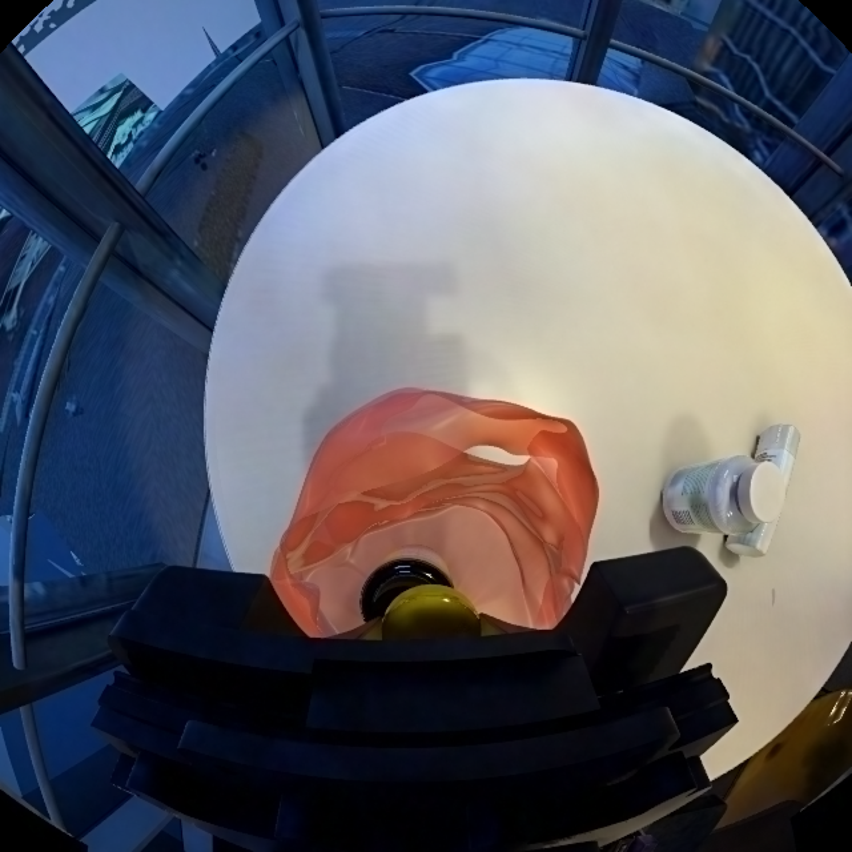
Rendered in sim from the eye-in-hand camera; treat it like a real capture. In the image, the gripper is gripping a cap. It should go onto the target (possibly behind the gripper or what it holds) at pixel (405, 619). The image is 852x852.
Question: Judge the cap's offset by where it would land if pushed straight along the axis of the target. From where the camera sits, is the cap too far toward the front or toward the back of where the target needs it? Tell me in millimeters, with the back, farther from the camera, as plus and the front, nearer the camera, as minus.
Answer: -1.3 mm
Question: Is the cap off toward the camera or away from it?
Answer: toward
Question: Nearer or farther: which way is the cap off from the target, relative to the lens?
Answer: Nearer
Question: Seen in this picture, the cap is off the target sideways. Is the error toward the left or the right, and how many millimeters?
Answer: Toward the right, 11.4 mm
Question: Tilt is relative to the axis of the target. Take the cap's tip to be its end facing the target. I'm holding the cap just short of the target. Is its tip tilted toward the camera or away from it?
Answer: Toward the camera.
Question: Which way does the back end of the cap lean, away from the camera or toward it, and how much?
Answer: Away from the camera, 8 degrees.
